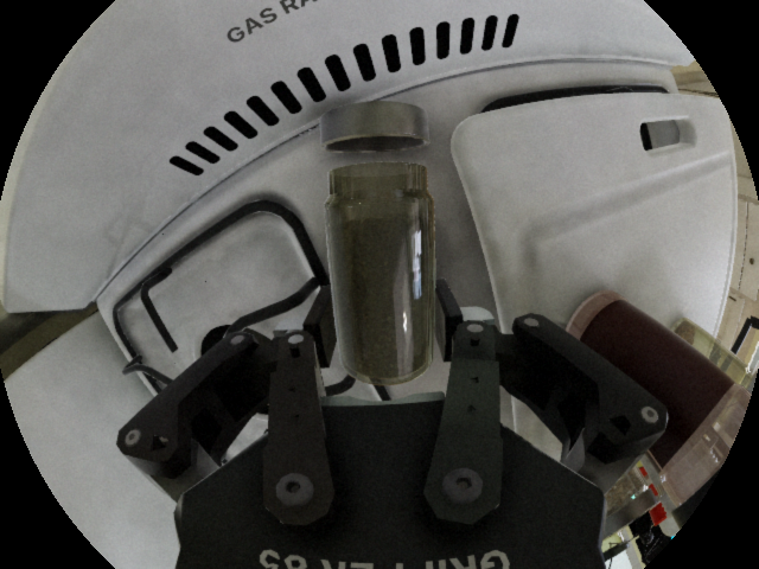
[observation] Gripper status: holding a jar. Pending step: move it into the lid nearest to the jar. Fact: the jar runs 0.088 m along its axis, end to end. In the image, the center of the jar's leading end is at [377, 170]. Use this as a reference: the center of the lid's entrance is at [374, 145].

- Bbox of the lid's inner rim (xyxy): [326, 136, 424, 152]
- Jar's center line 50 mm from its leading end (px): [383, 287]
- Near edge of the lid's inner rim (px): [374, 136]
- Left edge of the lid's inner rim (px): [325, 149]
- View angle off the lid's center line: 81°
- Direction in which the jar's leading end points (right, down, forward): [-0.05, -0.96, -0.27]
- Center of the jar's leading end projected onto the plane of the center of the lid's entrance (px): [375, 143]
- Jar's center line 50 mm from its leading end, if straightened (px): [383, 284]
